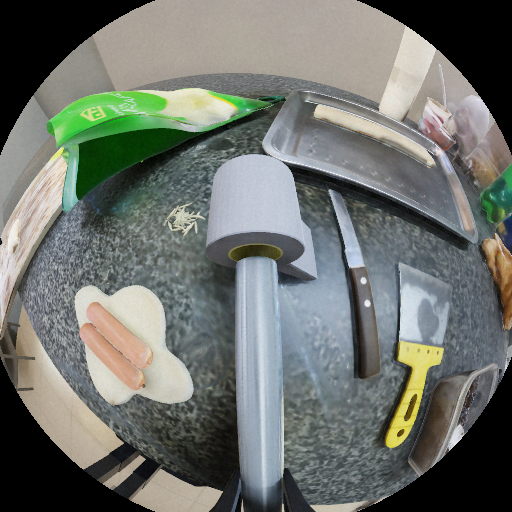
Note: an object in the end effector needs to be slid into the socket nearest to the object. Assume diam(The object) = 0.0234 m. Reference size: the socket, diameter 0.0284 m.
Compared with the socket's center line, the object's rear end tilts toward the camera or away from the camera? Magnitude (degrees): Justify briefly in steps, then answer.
If it were straight, the object would be seen about 72° from end-on
It's seen about 67° from end-on
Its rear end leans 72 - 67 = 5° toward the camera, so its leading end points away from the camera
=> 5 deg toward
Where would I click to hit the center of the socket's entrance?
[255, 255]
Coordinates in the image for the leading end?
[256, 264]
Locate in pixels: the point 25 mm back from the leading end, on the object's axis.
[257, 308]
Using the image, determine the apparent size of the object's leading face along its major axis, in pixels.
41
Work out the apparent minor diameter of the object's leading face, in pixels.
16
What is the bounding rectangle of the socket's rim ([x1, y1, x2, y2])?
[230, 244, 280, 263]
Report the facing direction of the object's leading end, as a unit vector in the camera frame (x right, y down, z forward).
[-0.02, -0.90, 0.44]
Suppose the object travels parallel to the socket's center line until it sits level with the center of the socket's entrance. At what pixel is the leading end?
[256, 257]
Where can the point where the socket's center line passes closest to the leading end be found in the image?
[255, 262]
